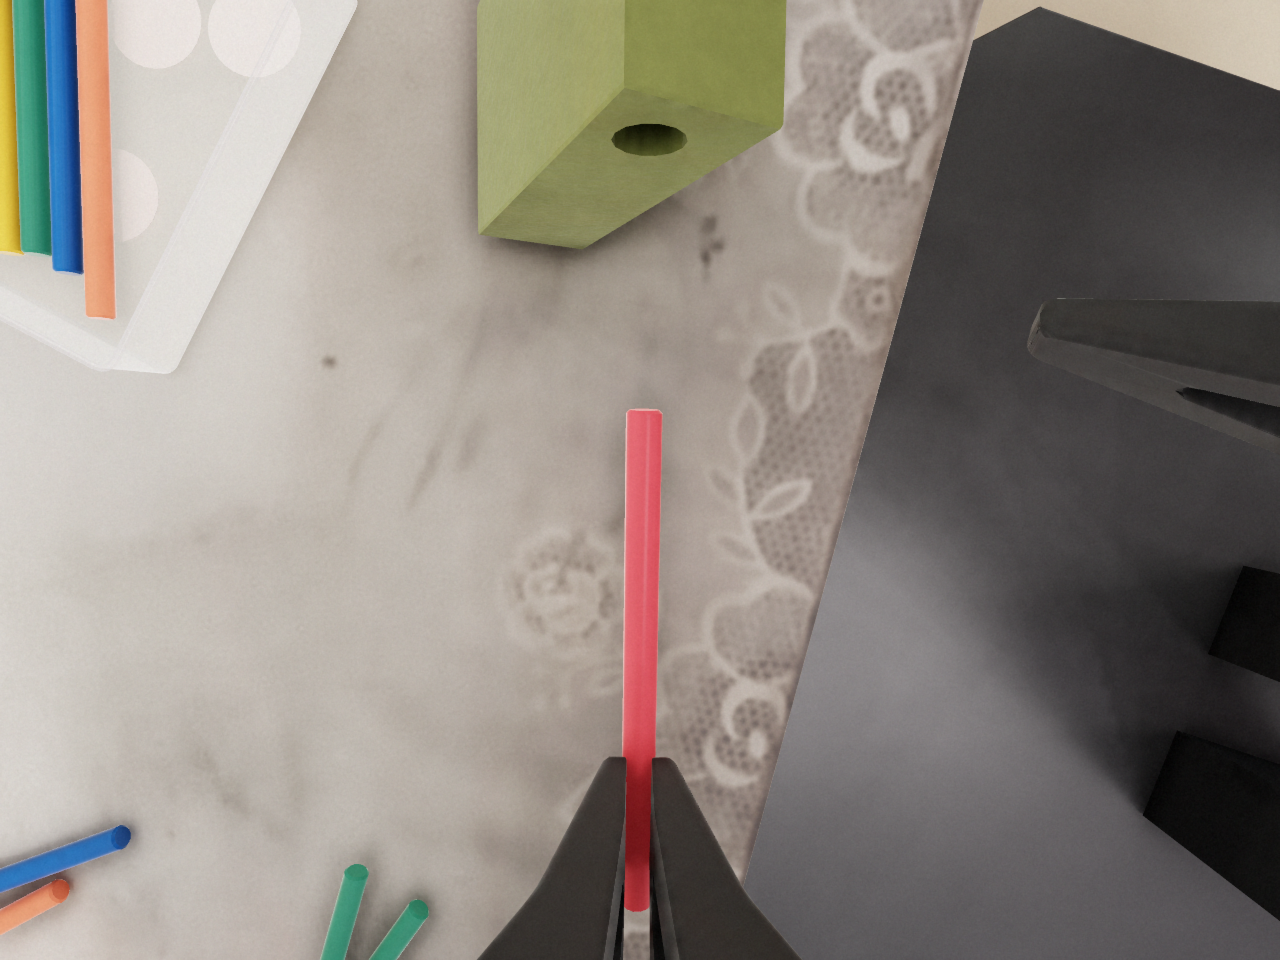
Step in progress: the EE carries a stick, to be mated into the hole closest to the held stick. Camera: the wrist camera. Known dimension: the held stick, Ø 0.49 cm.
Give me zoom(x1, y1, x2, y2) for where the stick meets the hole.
zoom(270, 0, 1060, 790)
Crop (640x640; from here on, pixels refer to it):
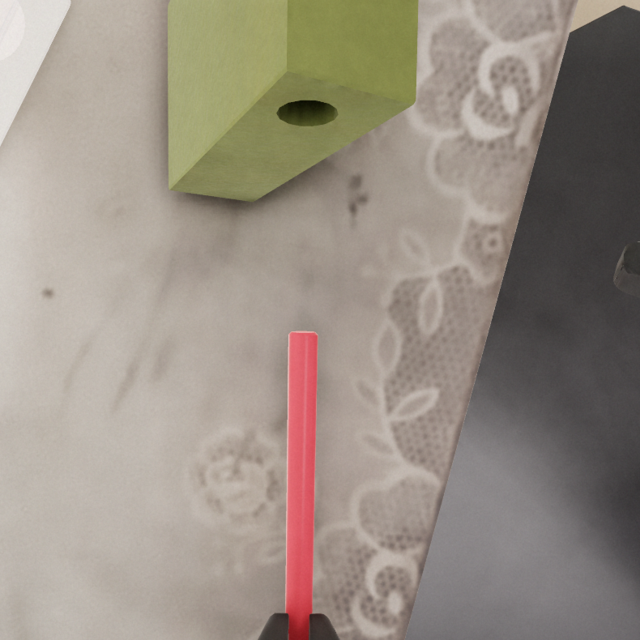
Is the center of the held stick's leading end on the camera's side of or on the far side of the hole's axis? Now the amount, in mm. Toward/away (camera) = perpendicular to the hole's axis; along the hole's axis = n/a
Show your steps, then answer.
Leading end at [303, 331], hole at [307, 113]
Gap along the axis ≈ 33.6 mm
Pushed straight in, it lands at [305, 122]
Its miss has a component of 8.8 px away from the camera
Scale that way ≈ 2.62 px/mm
Offset = 8.8 / 2.62 = 3.4 mm
So: far side, 3.4 mm
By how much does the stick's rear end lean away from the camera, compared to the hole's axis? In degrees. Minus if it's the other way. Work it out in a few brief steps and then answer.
If it were straight, the stick would be seen about 88° from end-on
It's seen about 94° from end-on
Its rear end leans 94 - 88 = 6° away from the camera, so its leading end points towards the camera
So: +6
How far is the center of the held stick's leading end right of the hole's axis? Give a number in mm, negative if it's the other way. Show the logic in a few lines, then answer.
Leading end at [303, 331], hole at [307, 113]
Gap along the axis ≈ 33.6 mm
Pushed straight in, it lands at [305, 122]
Its miss has a component of 1.5 px left
Scale that way ≈ 6.31 px/mm
Offset = 1.5 / 6.31 = 0.2 mm
So: -0.2
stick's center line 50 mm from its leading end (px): [298, 609]
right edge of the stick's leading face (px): [318, 332]
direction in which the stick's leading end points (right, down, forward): [0.01, -0.99, -0.17]
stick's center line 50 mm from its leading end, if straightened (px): [299, 624]
